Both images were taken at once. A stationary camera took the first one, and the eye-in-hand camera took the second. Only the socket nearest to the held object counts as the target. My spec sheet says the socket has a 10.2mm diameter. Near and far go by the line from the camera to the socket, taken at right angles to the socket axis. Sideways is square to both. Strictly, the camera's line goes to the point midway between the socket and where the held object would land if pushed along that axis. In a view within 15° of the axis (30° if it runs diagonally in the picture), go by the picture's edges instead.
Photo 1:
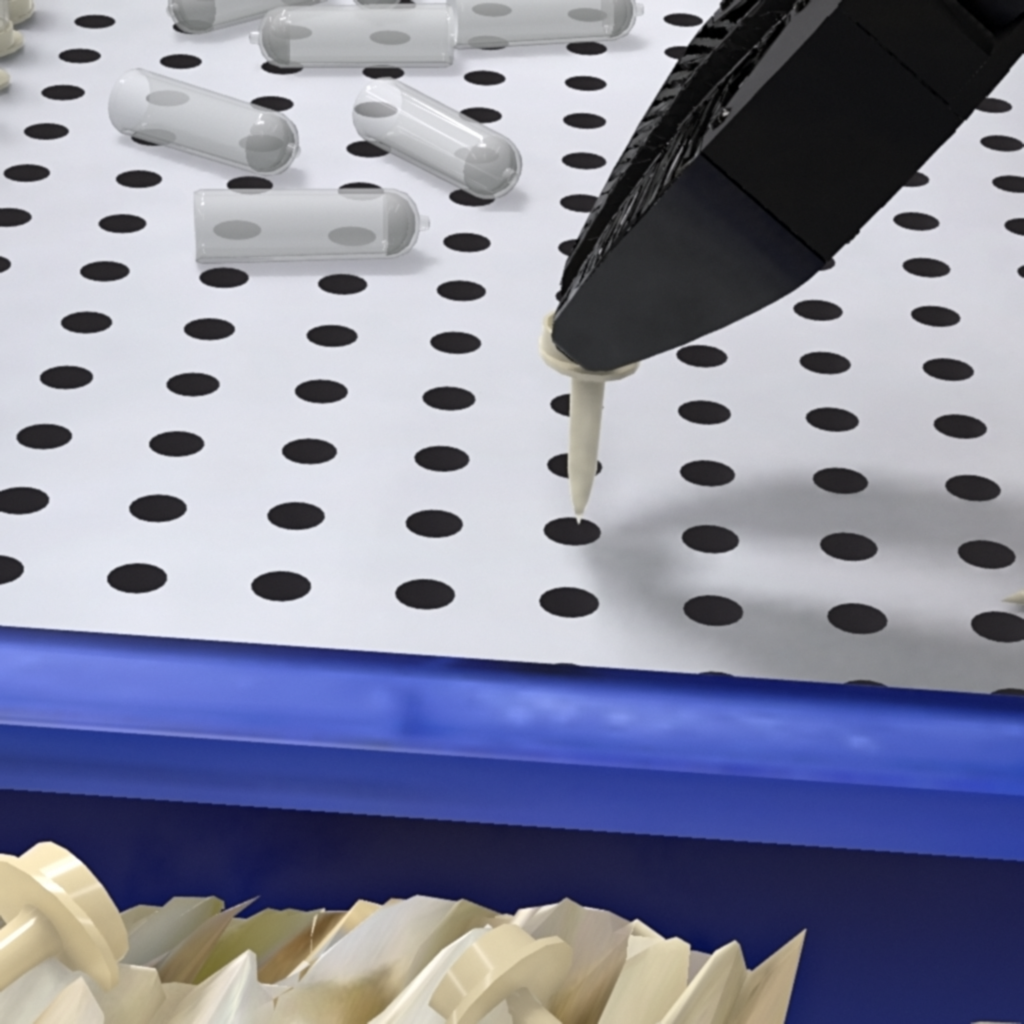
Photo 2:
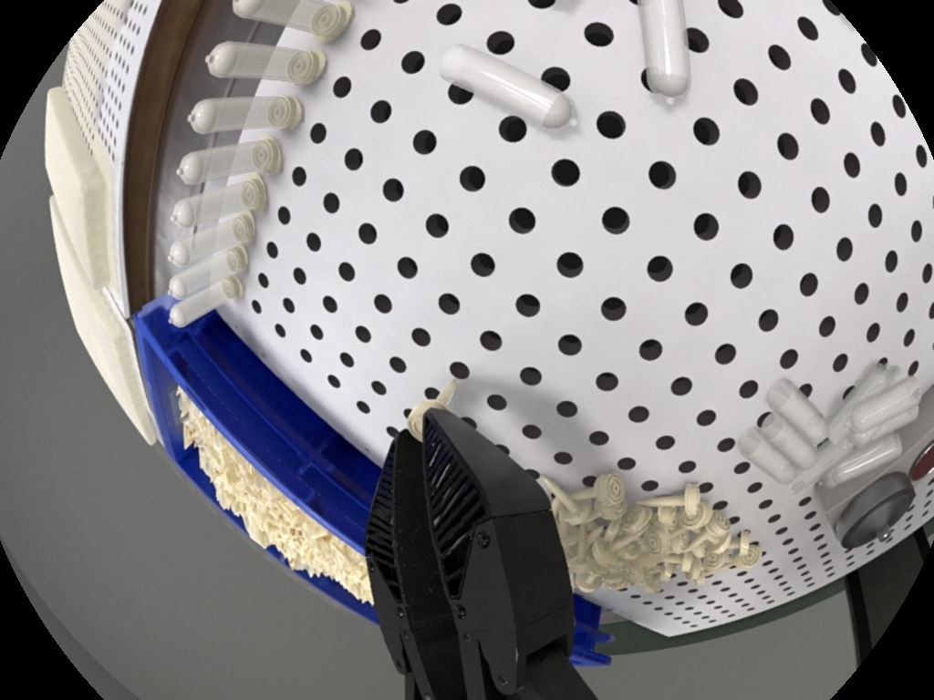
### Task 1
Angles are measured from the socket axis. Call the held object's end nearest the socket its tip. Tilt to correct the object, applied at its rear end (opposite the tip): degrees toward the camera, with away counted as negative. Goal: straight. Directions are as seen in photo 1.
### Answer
3°
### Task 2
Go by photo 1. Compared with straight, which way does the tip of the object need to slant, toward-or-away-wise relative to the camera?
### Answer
Away from the camera
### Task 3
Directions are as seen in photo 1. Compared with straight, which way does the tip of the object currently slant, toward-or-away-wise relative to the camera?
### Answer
Toward the camera
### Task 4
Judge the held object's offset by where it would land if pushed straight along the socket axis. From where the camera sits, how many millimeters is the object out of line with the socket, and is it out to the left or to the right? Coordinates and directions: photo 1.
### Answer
1.0 mm, to the right
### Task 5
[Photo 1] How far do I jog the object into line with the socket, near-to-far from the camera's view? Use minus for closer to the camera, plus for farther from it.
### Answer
+2.5 mm
